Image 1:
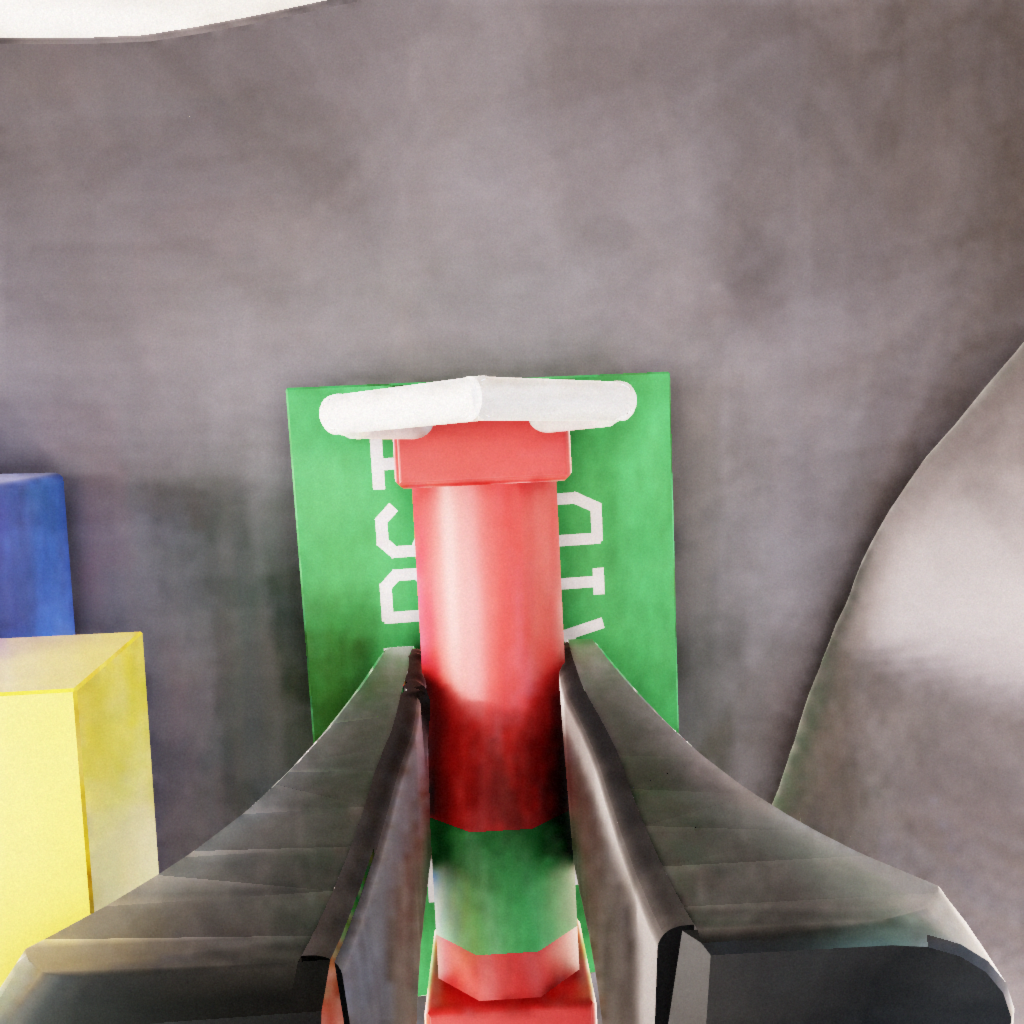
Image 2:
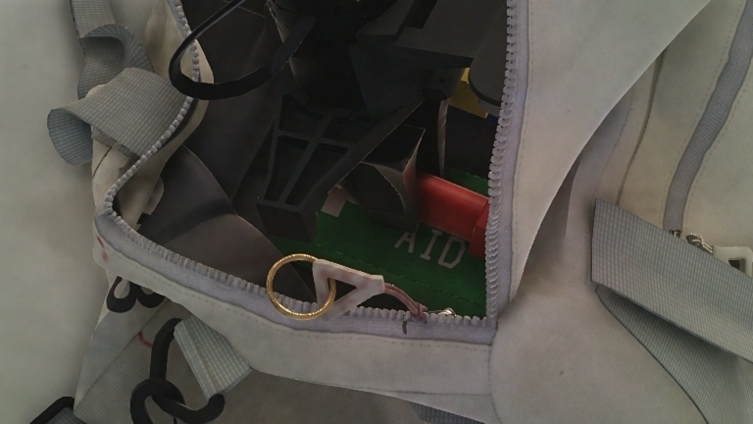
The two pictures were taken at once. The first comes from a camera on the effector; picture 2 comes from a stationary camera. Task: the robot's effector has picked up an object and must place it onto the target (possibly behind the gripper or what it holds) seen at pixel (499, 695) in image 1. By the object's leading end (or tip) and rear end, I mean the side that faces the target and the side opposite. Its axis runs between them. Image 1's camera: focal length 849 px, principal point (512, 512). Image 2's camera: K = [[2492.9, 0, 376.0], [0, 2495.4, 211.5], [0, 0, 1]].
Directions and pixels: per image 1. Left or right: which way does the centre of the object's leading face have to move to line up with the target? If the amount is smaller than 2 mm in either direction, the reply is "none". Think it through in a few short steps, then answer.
Leading end at (496, 702), target at (499, 695)
Gap along the axis ≈ 4.9 mm
Pushed straight on, it lands at (492, 691)
Its miss has a component of 5.5 px left
Scale that way ≈ 6.42 px/mm
Offset = 5.5 / 6.42 = 0.9 mm
Final answer: none
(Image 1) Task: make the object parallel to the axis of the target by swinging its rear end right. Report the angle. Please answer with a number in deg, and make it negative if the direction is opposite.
+4
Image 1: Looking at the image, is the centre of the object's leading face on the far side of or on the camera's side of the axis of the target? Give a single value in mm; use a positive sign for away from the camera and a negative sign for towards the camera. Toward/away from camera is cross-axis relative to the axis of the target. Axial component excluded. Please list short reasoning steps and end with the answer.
Image 1: leading end at (496, 702), target at (499, 695)
Image 2: leading end at (405, 205), target at (403, 212)
Let g be the gap along the axis, d the offset away from image 1's camera, and s the offset to the right in image 1
s ≈ -0.9 mm
In image 1 it looks 0.7 mm out along the axis: 0.34 g + 0.94 d + 0.01 s = 0.7
In image 2 it looks 3.1 mm out along the axis: 0.5 g + 0.1 d - 0.86 s = 3.1
Solving: g = 4.9 mm, d = -1.0 mm
Final answer: -1.0
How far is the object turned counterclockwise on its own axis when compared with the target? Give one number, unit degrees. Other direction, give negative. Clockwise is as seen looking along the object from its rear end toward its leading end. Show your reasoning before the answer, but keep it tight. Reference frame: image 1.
Across its leading end, its midline runs from (422, 706) to (568, 698)
Matched to the target, that would run from (422, 706) to (568, 697)
So it's rolled about 0°
Final answer: 0
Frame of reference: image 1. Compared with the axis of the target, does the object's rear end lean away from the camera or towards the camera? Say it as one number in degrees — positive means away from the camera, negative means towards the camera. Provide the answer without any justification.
-6
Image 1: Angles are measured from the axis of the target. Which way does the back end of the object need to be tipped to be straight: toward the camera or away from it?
The back end needs to be tipped away from the camera.
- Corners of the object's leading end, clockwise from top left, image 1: (406, 406), (554, 399), (582, 988), (438, 997)
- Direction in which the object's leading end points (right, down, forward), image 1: [-0.03, -0.04, 1.00]
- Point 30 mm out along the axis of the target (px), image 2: (403, 176)
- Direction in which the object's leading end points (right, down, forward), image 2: [-0.10, 0.55, 0.83]
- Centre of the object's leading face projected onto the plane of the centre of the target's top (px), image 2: (405, 210)
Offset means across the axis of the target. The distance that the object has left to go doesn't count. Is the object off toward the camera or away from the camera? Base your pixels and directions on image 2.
away from the camera
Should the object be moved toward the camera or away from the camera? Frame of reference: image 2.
toward the camera
